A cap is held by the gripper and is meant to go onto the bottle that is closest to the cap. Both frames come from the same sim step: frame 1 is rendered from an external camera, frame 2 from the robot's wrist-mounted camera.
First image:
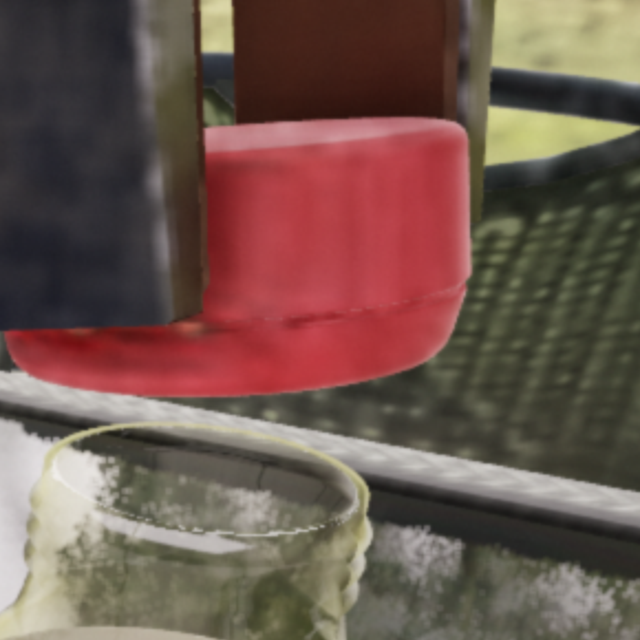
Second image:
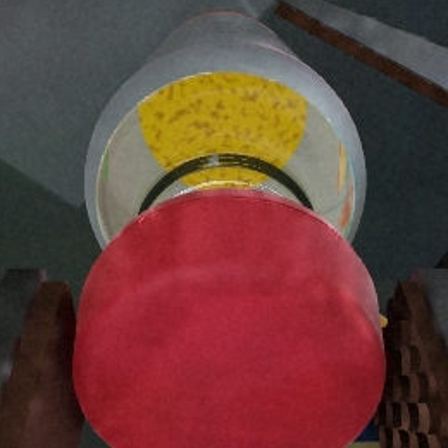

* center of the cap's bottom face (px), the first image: [221, 354]
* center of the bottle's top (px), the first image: [203, 473]
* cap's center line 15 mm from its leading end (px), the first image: [227, 173]
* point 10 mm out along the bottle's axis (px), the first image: [221, 367]
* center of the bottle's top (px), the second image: [226, 268]
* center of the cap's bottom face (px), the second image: [227, 303]
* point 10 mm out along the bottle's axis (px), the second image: [227, 297]
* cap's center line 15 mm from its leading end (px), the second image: [228, 377]
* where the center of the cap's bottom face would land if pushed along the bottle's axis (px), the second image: [226, 269]
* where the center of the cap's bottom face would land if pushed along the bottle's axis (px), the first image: [200, 473]
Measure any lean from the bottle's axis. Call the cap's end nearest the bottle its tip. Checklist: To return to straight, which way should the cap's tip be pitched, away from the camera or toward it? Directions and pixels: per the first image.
The tip should be pitched 4° away from the camera.
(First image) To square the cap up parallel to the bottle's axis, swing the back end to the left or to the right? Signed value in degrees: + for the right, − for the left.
8
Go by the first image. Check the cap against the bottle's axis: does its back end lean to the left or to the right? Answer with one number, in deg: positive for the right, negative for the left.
-8
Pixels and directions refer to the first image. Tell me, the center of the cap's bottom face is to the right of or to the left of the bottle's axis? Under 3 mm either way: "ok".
ok
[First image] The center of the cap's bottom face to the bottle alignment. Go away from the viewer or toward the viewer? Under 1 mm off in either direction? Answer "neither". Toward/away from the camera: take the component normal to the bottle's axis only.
neither
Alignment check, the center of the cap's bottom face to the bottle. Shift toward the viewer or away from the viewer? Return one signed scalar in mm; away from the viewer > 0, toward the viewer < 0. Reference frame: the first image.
0
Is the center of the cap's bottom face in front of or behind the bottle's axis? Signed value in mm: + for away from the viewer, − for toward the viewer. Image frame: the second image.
0
